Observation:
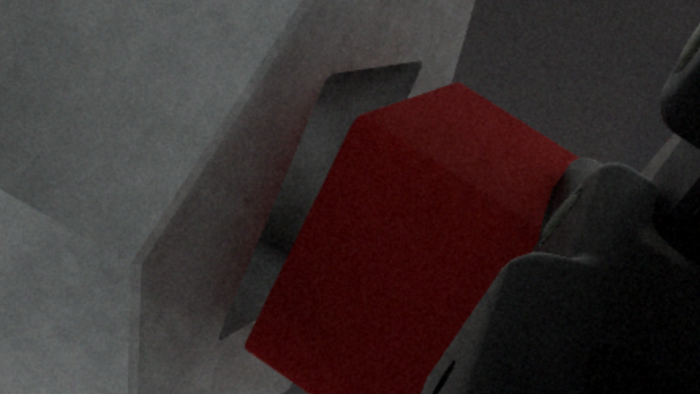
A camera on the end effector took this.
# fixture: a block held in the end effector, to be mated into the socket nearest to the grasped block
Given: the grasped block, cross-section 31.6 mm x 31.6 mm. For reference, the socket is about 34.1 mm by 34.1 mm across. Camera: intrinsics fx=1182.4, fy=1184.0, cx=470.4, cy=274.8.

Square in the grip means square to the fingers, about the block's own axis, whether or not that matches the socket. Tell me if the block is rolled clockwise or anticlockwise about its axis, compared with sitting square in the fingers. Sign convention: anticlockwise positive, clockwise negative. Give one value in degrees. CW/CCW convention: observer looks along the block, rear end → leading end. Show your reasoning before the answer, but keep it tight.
Across its leading end, its midline runs from [303, 311] to [413, 95]
Square in the fingers, that would run from [295, 315] to [420, 93]
So it's rolled about 9° anticlockwise
Final answer: +9
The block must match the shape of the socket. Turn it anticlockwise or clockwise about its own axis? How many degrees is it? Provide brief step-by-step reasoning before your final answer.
Across its leading end, its midline runs from [303, 311] to [413, 95]
Matched to the socket, that would run from [299, 313] to [417, 94]
So it's rolled about 5° anticlockwise
Final answer: 5° clockwise
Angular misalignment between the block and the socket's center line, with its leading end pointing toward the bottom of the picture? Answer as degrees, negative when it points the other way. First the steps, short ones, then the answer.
Leading end at [356, 207]
10 mm back along its center line: [424, 253]
If it were straight, that would be at [428, 247]
The difference has a component of 6.9 px toward the bottom of the picture
At about 8.42 px/mm, that's 6.9 / 8.42 = 0.8 mm
Its rear end leans asin(0.8 / 10) = 5° that way, so its leading end points toward the top of the picture
Final answer: -5
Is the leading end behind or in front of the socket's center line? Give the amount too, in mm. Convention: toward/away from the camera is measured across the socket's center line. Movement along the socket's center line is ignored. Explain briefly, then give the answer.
Leading end at [356, 207], socket at [327, 191]
Gap along the axis ≈ 5.2 mm
Pushed straight in, it lands at [319, 187]
Its miss has a component of 9.5 px toward the viewer
Scale that way ≈ 2.29 px/mm
Offset = 9.5 / 2.29 = 4.1 mm
Final answer: 4.1 mm in front
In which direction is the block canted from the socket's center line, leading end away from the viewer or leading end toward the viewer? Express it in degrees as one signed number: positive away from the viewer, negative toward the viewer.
+1
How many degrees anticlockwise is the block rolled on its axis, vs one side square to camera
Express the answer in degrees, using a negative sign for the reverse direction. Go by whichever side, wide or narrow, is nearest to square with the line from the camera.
+24
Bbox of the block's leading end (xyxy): [239, 79, 460, 351]
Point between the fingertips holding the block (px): [552, 352]
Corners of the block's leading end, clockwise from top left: [355, 114], [460, 79], [356, 277], [239, 351]
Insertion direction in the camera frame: [-0.87, -0.47, 0.14]
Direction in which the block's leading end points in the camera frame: [-0.83, -0.54, 0.15]
